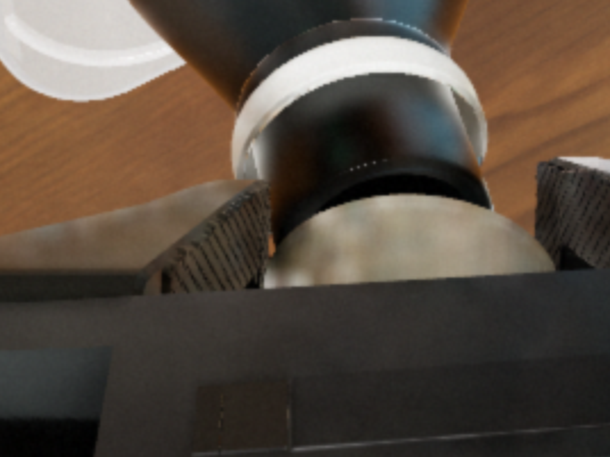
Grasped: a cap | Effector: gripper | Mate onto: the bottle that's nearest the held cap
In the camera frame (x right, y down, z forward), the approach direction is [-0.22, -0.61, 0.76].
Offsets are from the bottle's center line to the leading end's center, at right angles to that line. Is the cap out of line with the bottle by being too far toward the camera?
Yes

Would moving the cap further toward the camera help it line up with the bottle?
No

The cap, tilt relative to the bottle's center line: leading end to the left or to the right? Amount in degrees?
Right, 15°

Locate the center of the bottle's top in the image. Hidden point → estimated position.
[386, 238]

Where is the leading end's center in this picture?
[411, 290]

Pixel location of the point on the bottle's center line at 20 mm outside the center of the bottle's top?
[429, 380]

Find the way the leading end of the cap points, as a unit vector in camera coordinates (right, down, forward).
[0.02, -0.67, 0.74]

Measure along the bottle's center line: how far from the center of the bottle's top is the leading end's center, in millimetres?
11.9 mm

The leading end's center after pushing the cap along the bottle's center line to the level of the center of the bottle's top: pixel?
[386, 208]
